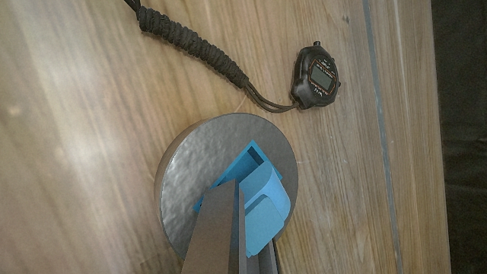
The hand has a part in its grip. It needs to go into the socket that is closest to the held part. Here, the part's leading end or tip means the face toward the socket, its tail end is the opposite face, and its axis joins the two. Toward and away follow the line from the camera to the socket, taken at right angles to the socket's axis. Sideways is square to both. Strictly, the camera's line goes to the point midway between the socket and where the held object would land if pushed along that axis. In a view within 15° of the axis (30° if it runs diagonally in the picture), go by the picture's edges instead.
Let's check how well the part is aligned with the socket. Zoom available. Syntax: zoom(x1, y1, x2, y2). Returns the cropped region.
zoom(130, 80, 310, 260)
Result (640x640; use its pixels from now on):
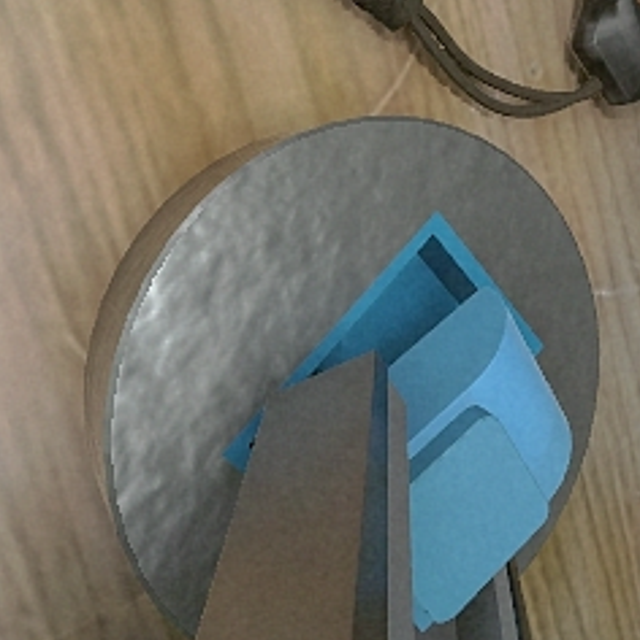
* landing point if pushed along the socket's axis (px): (409, 412)
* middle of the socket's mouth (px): (404, 392)
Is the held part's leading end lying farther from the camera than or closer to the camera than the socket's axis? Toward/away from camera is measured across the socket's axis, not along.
farther
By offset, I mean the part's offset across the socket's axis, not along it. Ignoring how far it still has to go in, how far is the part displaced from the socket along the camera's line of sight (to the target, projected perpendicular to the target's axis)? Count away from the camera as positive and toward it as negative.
+3.0 mm
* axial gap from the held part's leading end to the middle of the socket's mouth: 7.1 mm
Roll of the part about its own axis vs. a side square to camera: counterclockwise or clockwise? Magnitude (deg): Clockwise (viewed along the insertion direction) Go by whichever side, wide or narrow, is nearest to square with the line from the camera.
12.4 deg clockwise
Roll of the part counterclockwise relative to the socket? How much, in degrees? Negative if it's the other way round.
-7.0
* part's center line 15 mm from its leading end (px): (473, 460)
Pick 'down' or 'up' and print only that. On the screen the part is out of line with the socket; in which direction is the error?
down
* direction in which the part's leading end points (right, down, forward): [-0.48, -0.16, 0.86]
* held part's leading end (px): (428, 422)
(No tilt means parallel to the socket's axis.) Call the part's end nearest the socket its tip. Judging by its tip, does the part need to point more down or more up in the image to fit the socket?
down
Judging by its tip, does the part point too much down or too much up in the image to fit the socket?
up
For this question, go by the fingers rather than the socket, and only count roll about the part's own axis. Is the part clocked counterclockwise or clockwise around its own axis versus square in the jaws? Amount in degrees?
1.0 deg clockwise
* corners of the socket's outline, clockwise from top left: (433, 233), (527, 351), (375, 559), (247, 445)
